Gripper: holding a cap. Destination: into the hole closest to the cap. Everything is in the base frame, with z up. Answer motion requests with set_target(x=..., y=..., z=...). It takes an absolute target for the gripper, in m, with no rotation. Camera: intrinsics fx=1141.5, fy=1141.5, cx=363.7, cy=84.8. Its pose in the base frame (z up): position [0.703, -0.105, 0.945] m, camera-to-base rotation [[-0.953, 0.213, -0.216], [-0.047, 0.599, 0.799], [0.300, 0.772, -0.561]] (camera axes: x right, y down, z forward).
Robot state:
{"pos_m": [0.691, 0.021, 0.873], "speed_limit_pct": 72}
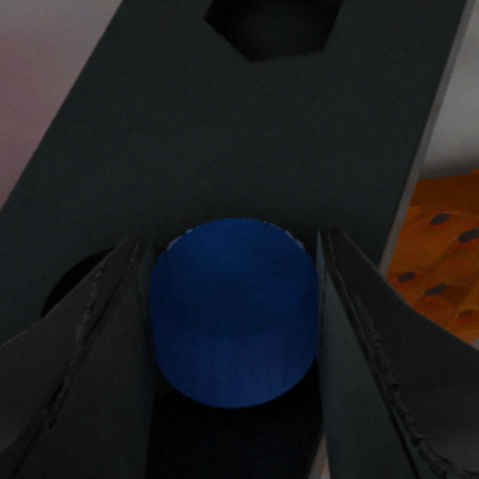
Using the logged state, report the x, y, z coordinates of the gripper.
[0.691, 0.021, 0.873]
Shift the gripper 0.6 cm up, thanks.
set_target(x=0.691, y=0.021, z=0.879)
